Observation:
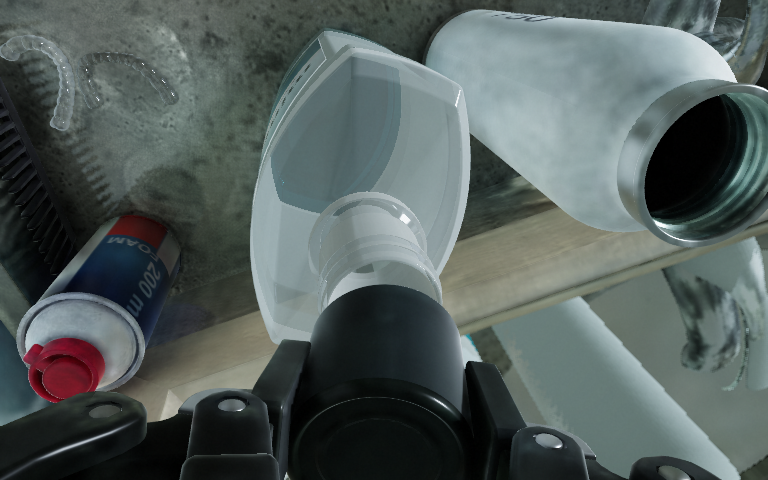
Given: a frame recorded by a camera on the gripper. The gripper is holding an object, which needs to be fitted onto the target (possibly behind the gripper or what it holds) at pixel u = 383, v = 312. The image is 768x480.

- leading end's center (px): [385, 348]
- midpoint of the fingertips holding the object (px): [383, 386]
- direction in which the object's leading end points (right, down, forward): [0.04, -0.41, 0.91]
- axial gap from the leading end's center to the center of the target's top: 6.4 mm
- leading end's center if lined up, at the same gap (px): [386, 324]
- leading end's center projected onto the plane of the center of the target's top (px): [382, 335]

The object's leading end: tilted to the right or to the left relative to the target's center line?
right

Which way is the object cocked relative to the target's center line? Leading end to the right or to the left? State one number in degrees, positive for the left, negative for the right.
-10.3

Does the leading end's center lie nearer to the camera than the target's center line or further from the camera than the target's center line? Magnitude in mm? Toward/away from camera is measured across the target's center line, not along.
7.5 mm further
